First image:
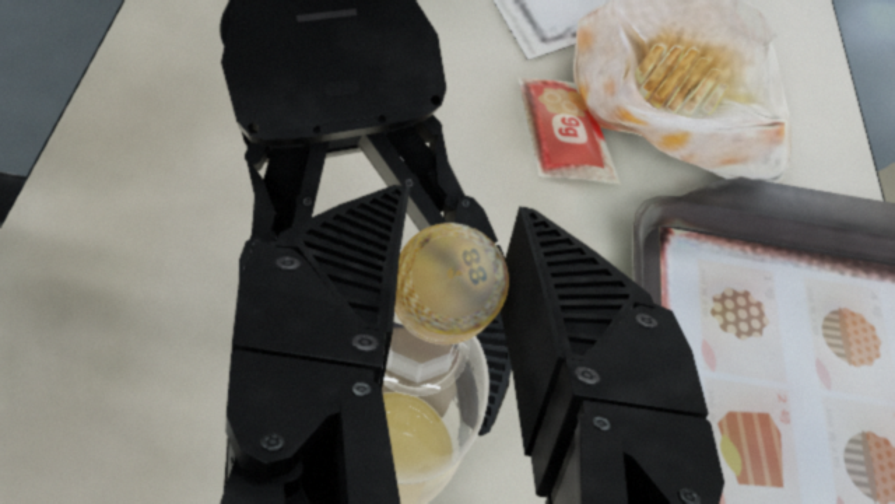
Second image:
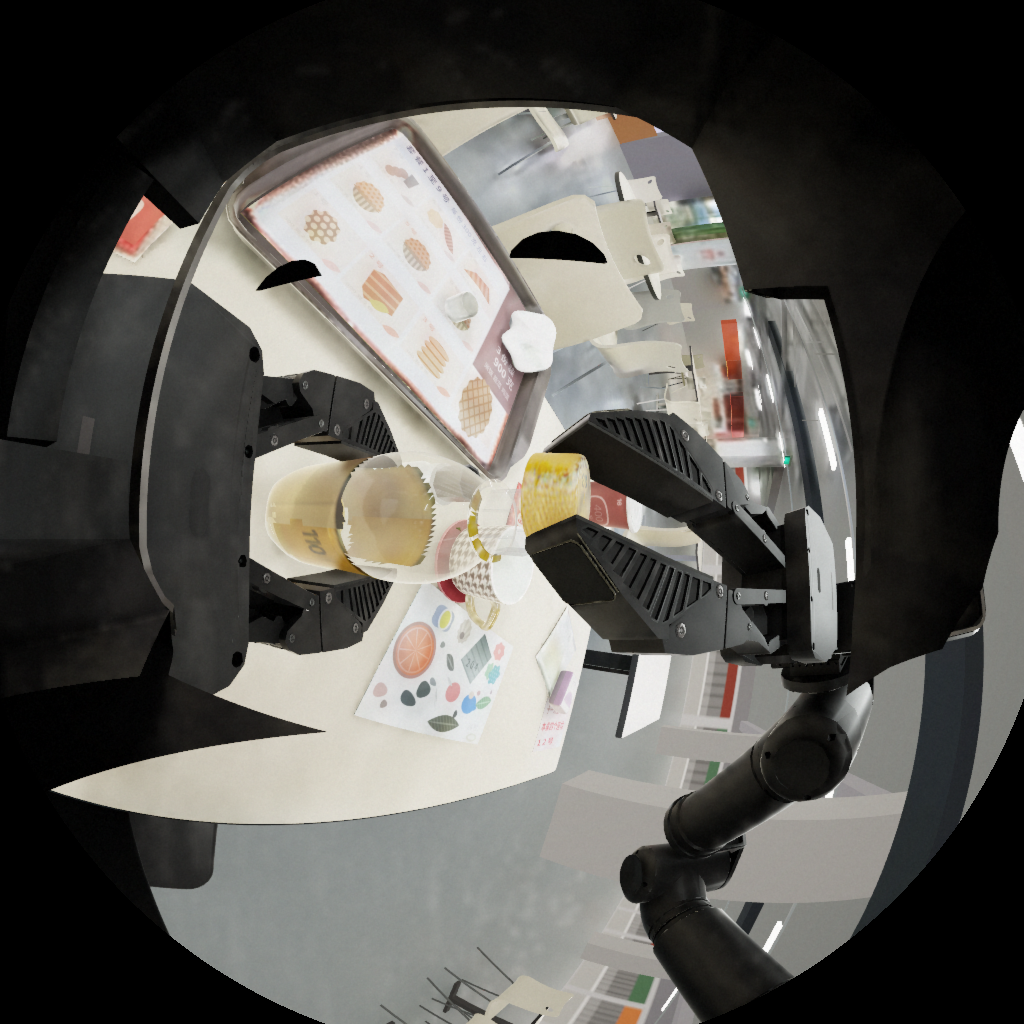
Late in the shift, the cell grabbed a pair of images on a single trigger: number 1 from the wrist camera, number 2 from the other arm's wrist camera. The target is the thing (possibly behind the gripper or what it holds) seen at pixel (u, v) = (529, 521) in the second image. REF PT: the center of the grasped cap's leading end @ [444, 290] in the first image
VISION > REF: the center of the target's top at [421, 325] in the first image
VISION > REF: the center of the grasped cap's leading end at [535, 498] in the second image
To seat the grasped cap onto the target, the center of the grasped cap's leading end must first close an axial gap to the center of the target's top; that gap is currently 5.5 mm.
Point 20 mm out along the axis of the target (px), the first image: [427, 295]
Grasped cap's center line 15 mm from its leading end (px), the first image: [452, 277]
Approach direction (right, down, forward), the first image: [-0.11, 0.48, 0.87]
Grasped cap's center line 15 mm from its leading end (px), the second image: [579, 500]
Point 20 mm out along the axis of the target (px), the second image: [581, 523]
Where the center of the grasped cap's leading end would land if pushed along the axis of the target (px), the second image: [521, 498]
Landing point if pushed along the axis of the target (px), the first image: [442, 298]

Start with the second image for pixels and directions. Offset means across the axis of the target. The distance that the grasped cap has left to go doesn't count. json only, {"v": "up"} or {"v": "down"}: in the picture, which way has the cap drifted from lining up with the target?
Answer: {"v": "up"}

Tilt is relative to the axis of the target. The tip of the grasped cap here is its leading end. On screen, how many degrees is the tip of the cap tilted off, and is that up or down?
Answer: 2°, up

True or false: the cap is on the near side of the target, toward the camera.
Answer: True

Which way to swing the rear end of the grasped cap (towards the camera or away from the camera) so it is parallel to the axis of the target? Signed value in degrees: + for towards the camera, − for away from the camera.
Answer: 12

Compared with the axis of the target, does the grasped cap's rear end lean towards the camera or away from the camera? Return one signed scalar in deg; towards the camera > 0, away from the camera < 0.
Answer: -12
